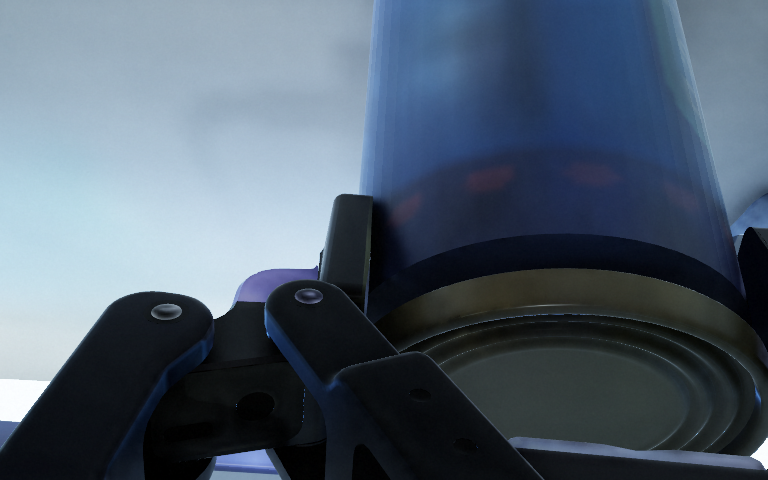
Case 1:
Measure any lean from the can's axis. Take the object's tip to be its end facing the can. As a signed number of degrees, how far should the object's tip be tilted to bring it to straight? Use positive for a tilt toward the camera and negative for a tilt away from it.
+4.3°

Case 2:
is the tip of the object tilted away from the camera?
yes

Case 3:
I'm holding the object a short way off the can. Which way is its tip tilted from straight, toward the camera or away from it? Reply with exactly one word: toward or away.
away
